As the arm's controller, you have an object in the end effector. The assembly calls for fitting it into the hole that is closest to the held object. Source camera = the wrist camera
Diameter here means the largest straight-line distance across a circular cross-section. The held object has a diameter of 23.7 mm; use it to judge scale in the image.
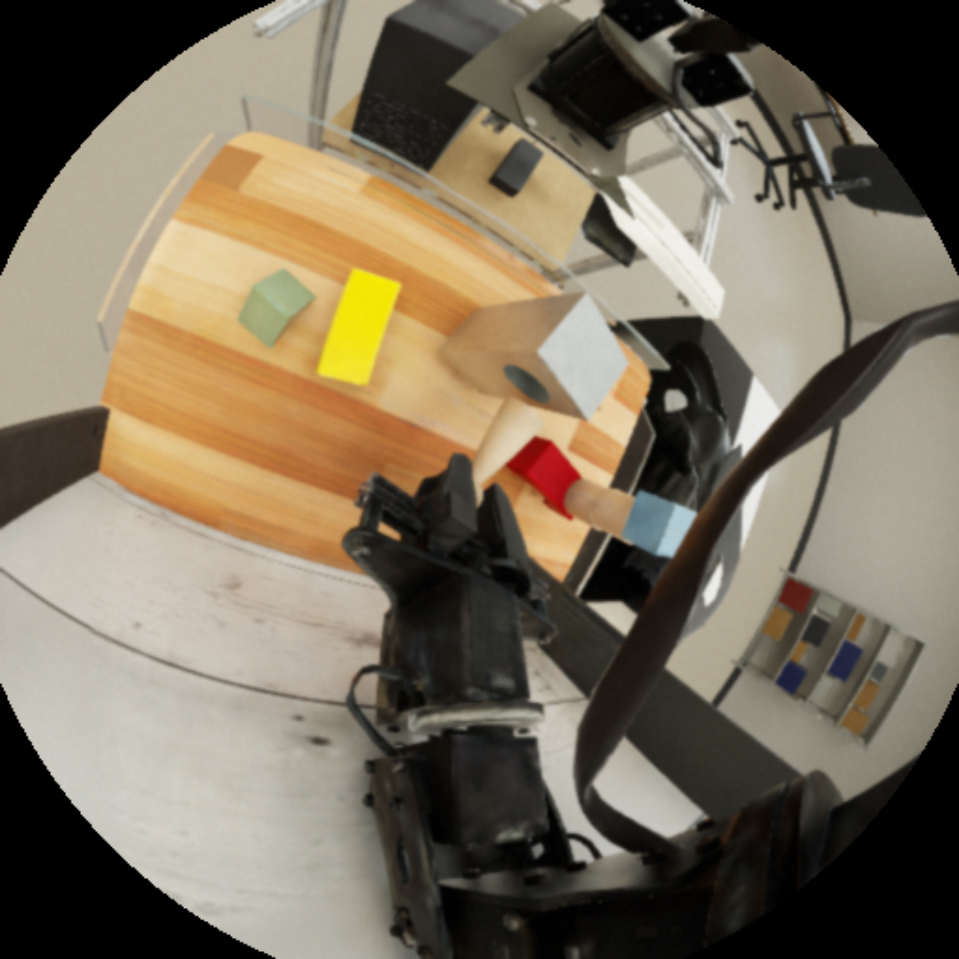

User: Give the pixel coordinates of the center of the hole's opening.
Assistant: [526, 384]
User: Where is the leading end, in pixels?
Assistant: [525, 411]
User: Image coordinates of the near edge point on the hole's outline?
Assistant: [532, 375]
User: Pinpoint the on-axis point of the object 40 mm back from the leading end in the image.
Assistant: [475, 476]
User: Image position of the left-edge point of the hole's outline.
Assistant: [503, 366]
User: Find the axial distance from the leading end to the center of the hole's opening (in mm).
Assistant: 9.5 mm
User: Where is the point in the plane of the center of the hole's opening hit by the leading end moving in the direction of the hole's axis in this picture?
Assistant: [536, 397]
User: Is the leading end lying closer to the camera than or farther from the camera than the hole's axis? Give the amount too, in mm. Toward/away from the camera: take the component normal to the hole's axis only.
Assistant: Hard to tell from this view: probably between 4.0 mm closer and 8.0 mm farther. A closer look or another angle would help.
